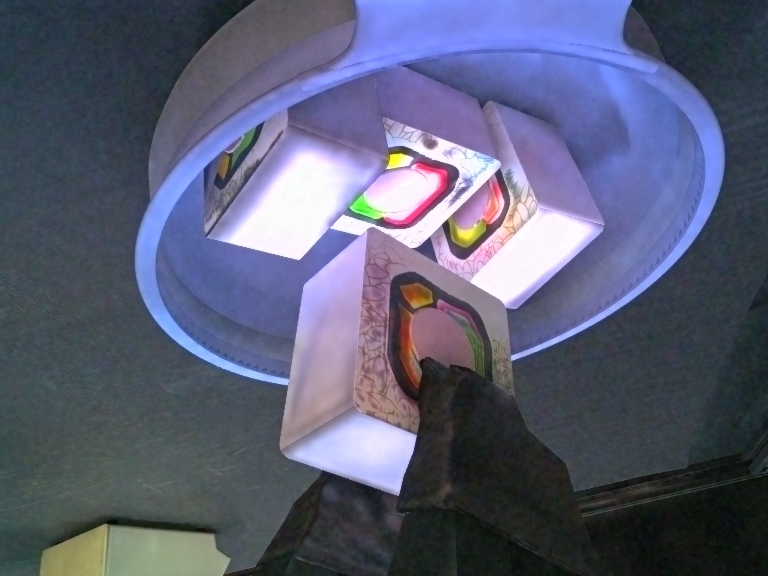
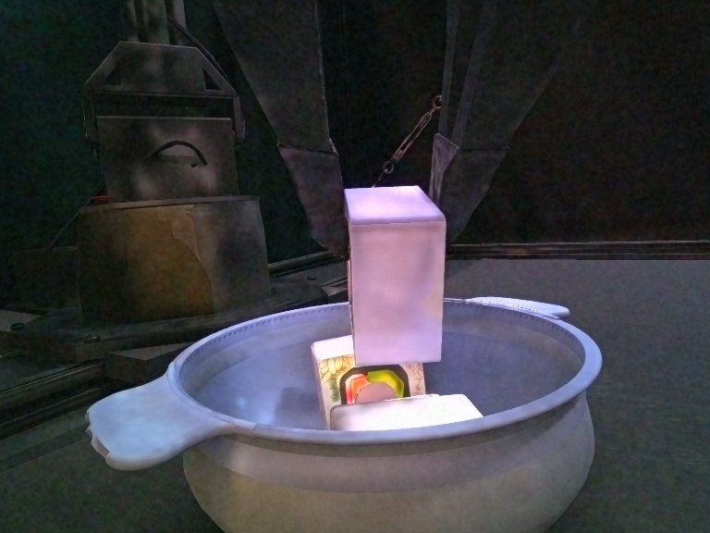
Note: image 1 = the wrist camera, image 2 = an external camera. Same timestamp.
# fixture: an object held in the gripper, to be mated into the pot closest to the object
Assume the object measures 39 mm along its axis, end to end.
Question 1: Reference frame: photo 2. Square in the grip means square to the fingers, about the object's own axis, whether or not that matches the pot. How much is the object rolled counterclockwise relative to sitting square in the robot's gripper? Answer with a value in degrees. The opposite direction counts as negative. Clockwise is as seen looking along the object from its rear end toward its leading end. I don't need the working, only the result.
-1

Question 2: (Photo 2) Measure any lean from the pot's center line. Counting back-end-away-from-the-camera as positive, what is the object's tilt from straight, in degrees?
-13 degrees

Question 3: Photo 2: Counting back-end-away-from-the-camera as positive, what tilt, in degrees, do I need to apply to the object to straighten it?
13 degrees

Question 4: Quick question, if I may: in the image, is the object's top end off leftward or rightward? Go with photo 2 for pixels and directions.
It is off 3° rightward.

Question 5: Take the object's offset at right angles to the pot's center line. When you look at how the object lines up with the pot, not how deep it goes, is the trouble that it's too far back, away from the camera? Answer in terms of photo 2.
No
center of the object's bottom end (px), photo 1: (406, 291)
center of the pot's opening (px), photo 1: (432, 272)
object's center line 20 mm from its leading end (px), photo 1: (404, 372)
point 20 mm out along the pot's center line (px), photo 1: (452, 354)
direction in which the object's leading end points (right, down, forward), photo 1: [0.04, -0.78, 0.63]
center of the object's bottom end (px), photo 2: (389, 332)
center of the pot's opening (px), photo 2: (377, 341)
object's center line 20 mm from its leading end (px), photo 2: (388, 267)
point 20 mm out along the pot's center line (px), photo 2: (372, 276)
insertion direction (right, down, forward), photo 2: [0.08, 0.99, 0.14]
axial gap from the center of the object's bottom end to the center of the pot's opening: 4.4 mm
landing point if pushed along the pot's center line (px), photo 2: (390, 346)
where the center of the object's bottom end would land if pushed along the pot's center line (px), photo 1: (402, 273)
